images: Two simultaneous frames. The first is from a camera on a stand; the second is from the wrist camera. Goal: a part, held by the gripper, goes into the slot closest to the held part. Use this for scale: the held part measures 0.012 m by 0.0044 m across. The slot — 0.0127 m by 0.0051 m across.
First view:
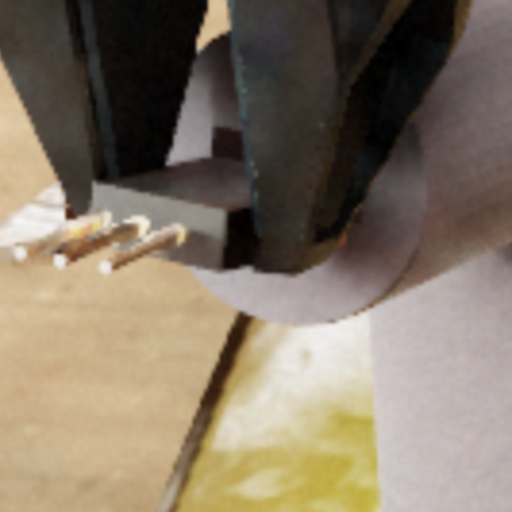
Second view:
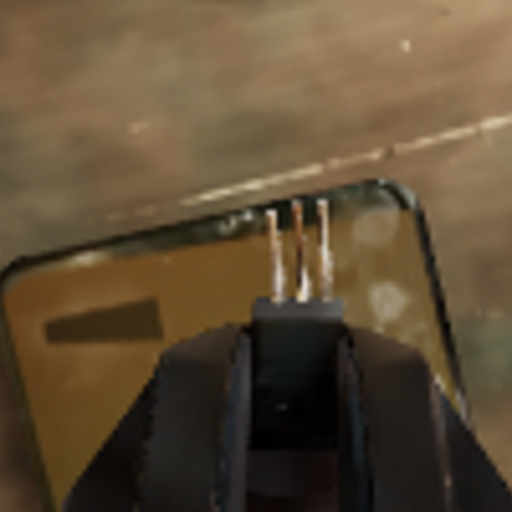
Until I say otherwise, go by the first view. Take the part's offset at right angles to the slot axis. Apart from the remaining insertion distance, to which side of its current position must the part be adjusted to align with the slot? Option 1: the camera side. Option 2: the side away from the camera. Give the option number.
1
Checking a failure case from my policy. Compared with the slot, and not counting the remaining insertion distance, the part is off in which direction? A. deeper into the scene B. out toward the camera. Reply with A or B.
A
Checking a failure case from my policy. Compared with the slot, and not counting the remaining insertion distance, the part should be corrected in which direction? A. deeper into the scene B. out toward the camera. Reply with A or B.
B
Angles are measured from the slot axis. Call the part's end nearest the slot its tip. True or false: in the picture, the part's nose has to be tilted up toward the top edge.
True
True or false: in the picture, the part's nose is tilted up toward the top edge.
False
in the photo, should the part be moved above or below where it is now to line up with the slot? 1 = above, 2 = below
1
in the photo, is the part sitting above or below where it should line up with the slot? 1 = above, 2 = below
2
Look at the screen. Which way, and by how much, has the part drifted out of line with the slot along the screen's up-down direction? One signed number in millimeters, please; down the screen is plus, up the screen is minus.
+1.4 mm
